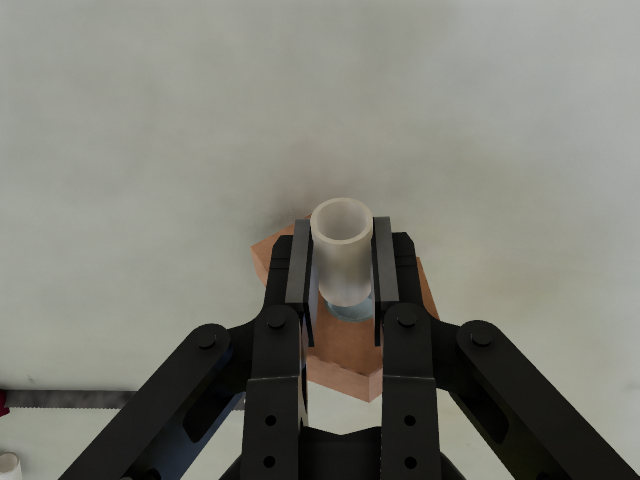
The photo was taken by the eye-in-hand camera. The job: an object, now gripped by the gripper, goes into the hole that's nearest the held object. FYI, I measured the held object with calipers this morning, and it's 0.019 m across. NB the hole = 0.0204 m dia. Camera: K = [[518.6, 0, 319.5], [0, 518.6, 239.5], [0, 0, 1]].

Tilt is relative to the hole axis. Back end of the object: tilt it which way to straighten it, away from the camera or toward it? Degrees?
Away from the camera, 5°
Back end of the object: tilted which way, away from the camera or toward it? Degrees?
Toward the camera, 5°
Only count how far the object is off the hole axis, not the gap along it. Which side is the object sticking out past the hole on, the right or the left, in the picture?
left
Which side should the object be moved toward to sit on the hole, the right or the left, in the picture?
right
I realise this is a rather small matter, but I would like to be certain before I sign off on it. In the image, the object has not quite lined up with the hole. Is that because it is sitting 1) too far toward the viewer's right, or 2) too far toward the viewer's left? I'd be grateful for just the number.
2
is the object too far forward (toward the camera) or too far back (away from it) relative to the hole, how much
too far forward, 5 mm
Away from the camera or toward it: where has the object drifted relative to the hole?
Toward it
